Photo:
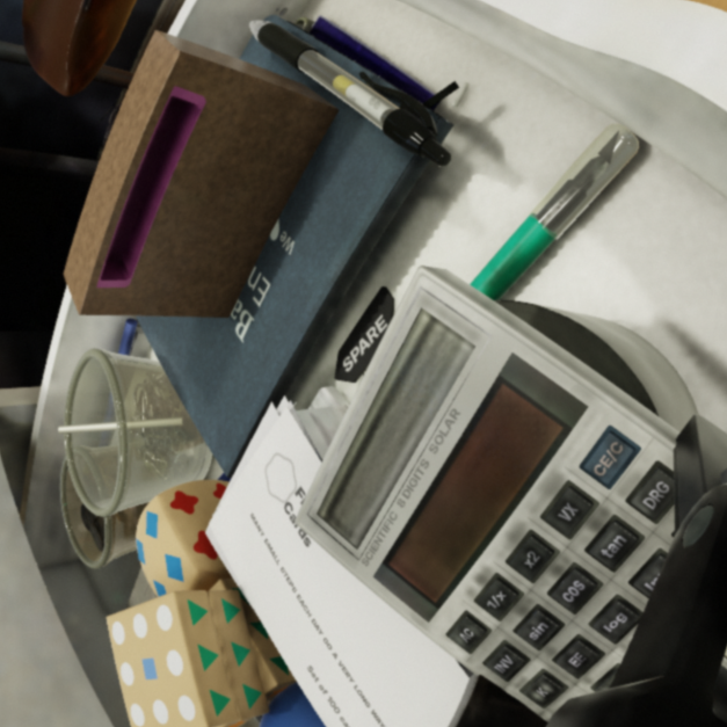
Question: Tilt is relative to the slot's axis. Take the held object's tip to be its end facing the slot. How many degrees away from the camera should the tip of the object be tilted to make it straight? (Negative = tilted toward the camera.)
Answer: 5.1°

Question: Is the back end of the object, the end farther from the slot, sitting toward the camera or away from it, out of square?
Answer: Away from it

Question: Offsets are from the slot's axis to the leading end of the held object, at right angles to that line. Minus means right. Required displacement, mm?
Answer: 12.6 mm

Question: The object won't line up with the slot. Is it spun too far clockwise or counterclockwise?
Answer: It's spun 1.8° too far counterclockwise.

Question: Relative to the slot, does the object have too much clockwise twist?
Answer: No.

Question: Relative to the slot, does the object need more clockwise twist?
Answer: Yes.

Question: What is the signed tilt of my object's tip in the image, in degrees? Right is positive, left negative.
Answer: -10.9°

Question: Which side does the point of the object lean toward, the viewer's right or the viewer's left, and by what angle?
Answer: The viewer's left, 10.9°

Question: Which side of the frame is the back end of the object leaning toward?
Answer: Right

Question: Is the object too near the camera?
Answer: Yes

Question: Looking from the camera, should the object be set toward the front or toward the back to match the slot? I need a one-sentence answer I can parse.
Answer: It should be set toward the back.

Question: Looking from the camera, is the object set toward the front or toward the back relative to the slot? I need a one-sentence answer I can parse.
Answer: It is set toward the front.
